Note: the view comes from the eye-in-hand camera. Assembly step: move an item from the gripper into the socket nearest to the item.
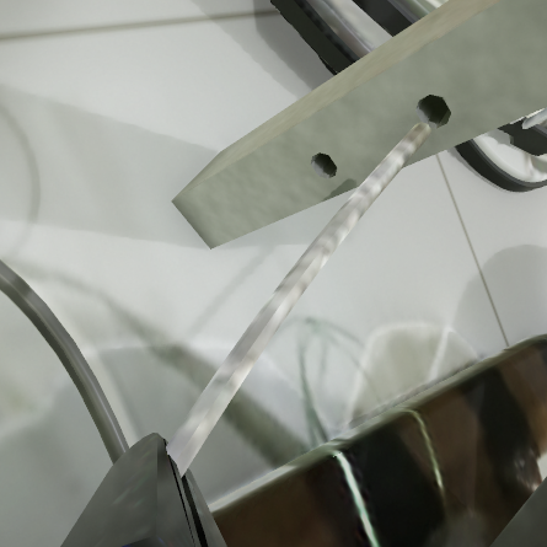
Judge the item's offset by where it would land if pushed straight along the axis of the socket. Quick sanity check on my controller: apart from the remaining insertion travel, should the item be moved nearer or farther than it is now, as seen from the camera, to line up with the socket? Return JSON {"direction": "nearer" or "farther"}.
{"direction": "farther"}
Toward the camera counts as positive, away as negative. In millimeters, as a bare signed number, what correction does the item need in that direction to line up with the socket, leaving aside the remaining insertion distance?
-4
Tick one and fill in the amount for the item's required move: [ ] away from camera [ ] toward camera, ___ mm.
Away from camera, 4 mm
